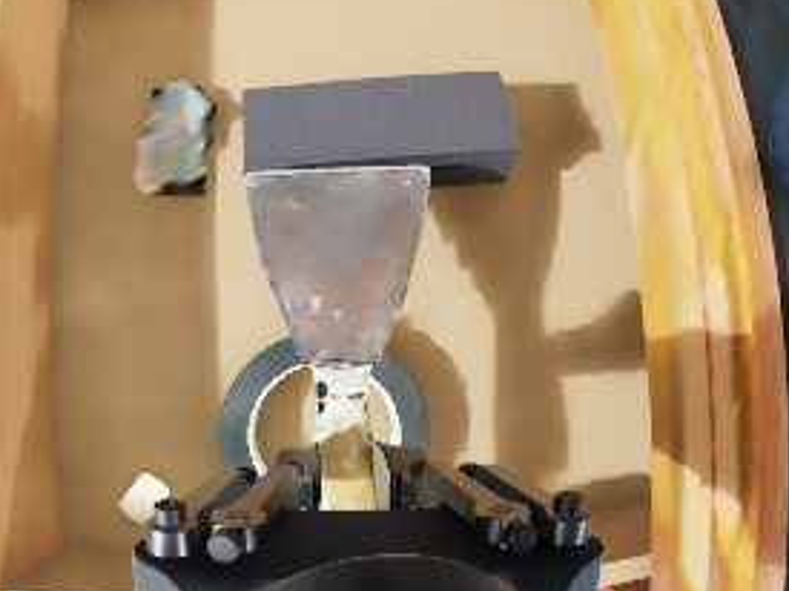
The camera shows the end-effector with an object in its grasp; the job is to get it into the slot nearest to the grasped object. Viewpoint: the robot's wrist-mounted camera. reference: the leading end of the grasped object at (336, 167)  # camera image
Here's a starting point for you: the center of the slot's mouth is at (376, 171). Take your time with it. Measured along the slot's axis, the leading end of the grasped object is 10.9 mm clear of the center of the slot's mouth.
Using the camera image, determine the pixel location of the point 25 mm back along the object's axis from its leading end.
(338, 228)
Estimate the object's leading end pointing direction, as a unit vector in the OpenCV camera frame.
[-0.03, -0.96, 0.26]
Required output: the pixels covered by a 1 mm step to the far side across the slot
1.2
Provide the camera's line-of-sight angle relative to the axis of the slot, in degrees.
59.4°
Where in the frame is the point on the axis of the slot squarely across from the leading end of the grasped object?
(379, 193)
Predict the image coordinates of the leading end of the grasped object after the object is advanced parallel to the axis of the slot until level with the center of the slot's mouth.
(333, 144)
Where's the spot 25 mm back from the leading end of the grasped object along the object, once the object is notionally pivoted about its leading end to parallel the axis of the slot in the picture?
(342, 224)
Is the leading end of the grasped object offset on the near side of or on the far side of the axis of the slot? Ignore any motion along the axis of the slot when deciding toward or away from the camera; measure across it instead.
Near side
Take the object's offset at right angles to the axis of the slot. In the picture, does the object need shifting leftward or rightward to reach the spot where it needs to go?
It needs shifting rightward.
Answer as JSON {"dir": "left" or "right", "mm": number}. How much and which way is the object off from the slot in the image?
{"dir": "left", "mm": 16.2}
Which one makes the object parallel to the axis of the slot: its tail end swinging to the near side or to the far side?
Near side
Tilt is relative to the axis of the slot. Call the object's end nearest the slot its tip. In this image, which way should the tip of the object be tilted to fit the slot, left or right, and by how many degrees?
Left, 3.4 degrees
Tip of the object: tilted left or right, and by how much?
Right by 3.4°
